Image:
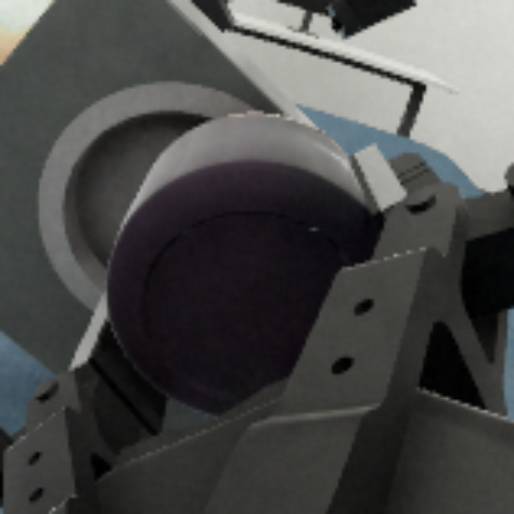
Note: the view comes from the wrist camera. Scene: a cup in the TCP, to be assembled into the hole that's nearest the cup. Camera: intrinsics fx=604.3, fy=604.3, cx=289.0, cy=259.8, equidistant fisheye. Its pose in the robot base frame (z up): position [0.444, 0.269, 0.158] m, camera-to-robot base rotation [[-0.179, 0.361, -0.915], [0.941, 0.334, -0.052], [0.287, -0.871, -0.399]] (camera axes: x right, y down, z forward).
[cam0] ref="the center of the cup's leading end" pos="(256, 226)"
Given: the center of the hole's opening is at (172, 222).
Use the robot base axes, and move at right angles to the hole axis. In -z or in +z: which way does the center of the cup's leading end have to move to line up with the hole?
-z
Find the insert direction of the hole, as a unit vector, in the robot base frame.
[-0.98, -0.22, 0.00]
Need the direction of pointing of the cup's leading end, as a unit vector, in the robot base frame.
[-0.97, -0.22, 0.01]
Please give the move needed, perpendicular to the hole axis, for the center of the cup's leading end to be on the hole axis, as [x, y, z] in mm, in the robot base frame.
[4.6, -20.6, -8.7]
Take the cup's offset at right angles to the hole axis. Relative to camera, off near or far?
Near
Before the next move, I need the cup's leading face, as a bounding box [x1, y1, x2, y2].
[142, 111, 369, 325]
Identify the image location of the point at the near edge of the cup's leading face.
(286, 115)
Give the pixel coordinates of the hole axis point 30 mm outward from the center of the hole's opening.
(152, 272)
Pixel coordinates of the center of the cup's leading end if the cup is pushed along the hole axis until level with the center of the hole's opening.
(257, 213)
